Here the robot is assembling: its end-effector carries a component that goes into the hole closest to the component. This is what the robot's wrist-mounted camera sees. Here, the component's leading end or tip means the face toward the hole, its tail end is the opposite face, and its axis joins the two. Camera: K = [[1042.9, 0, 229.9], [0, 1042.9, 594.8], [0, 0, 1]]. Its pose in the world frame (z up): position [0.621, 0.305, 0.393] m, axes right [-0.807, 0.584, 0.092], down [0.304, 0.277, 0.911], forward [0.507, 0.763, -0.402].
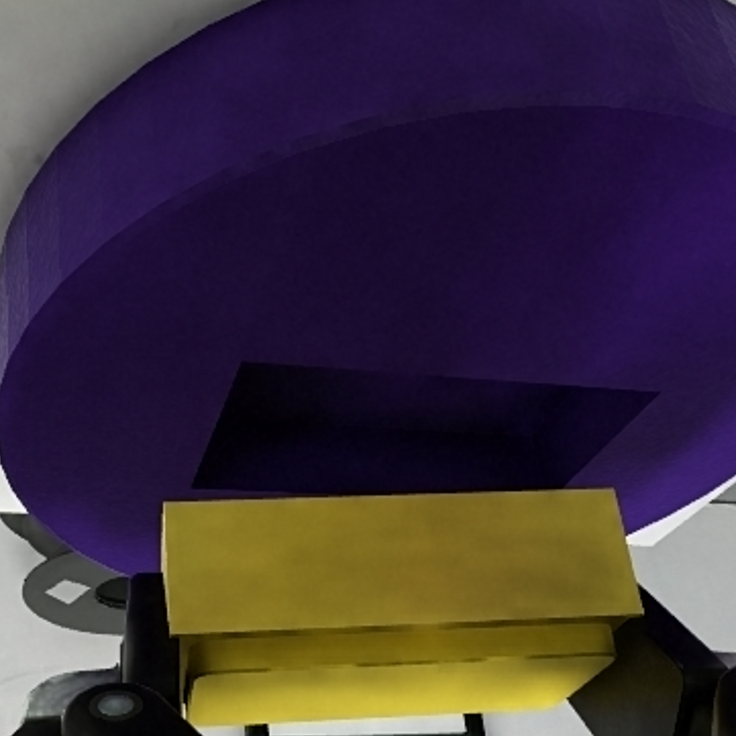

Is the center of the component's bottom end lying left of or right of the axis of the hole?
left

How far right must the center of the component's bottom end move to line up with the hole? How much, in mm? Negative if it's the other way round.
10

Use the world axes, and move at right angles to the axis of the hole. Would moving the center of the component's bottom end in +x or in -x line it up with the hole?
-x

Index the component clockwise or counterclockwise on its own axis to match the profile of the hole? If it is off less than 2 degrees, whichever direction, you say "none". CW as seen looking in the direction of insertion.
clockwise

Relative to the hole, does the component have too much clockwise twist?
No.

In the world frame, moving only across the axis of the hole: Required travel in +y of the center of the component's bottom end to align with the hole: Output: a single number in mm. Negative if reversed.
6

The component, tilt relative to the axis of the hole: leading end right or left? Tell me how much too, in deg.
right, 1 degree

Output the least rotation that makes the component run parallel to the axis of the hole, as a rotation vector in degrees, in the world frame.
[1, -2, 0]

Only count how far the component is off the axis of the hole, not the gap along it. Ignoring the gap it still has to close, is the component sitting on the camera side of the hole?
Yes

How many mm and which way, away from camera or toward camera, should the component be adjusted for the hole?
3 mm away from the camera.

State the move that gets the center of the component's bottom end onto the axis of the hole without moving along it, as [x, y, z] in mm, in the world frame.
[-7.7, 6.4, 0.0]

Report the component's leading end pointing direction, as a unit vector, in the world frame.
[-0.03, -0.01, -1.00]
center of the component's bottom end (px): (370, 543)
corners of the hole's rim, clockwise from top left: (241, 361), (661, 392), (547, 503), (190, 488)
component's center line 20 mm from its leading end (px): (388, 668)
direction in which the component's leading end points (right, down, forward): [-0.07, -0.92, 0.38]
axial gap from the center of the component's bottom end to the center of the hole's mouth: 18 mm
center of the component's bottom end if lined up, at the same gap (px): (434, 540)
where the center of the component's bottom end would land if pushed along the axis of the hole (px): (354, 444)
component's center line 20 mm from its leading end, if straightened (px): (391, 667)
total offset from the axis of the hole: 10 mm
